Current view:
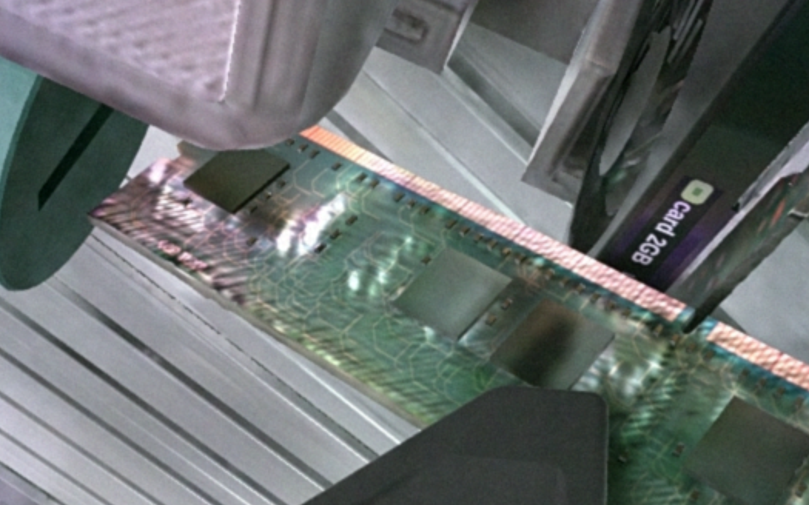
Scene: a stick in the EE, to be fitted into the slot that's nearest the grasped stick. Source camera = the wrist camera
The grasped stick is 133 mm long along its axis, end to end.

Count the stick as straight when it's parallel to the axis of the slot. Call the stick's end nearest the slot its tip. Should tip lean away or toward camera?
toward
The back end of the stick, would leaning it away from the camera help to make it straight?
Yes
